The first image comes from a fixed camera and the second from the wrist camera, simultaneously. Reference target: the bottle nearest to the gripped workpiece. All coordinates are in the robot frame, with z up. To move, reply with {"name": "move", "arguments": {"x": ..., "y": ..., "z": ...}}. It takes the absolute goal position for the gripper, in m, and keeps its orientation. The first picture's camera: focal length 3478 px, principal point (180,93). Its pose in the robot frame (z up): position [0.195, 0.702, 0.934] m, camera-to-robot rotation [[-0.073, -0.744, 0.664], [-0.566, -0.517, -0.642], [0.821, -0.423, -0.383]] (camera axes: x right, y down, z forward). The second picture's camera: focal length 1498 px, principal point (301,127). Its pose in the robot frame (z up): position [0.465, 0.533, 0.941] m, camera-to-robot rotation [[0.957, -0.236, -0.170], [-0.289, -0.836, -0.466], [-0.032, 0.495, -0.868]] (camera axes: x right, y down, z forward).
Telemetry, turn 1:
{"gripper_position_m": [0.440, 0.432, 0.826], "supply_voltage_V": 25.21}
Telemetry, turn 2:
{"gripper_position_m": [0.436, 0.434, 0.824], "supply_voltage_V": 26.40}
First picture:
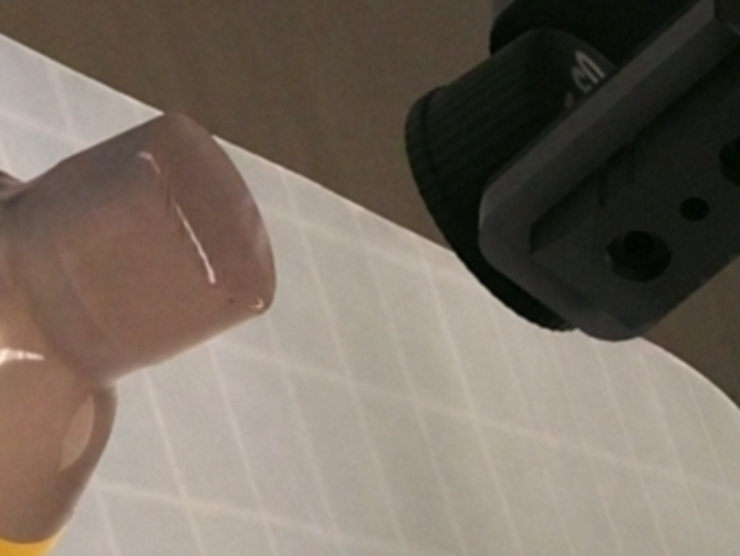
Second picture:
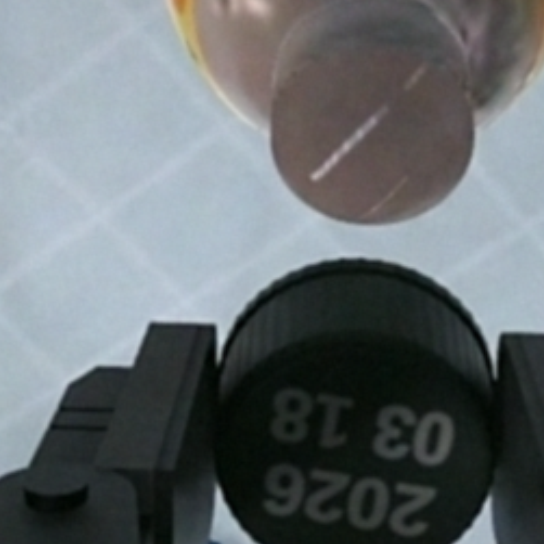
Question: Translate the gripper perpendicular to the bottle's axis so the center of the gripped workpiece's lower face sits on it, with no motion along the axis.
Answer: {"name": "move", "arguments": {"x": 0.442, "y": 0.448, "z": 0.824}}
